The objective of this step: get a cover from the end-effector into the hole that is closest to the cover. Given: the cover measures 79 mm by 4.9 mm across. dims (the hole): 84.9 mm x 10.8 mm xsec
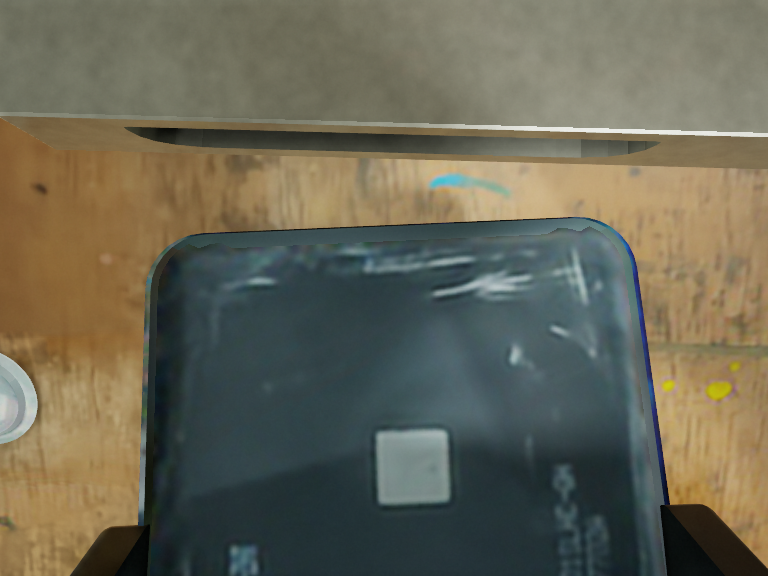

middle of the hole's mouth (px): [392, 143]
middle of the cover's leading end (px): [390, 228]
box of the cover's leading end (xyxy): [185, 215, 598, 239]
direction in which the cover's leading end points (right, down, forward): [-0.05, -0.97, 0.23]
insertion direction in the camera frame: [0.03, -1.00, 0.07]
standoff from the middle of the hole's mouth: 14 mm
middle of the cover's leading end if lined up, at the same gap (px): [389, 227]
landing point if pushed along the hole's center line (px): [392, 146]

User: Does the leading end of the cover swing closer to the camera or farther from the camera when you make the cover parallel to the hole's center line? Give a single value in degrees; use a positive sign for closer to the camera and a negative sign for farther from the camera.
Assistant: 9

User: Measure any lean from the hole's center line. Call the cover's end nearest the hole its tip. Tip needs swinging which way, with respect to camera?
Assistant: Toward the camera.

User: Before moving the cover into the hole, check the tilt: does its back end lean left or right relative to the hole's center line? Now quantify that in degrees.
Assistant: right, 4°

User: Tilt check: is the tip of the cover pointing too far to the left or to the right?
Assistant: left

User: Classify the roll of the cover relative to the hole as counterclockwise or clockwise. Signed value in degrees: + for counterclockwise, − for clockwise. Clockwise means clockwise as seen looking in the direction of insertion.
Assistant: -1

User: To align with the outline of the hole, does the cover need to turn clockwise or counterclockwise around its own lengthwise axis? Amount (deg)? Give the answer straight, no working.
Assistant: counterclockwise, 1°

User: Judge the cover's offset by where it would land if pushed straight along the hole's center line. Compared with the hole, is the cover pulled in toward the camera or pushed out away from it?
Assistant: Pushed out

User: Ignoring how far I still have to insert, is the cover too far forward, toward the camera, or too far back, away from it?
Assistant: It's too far back.
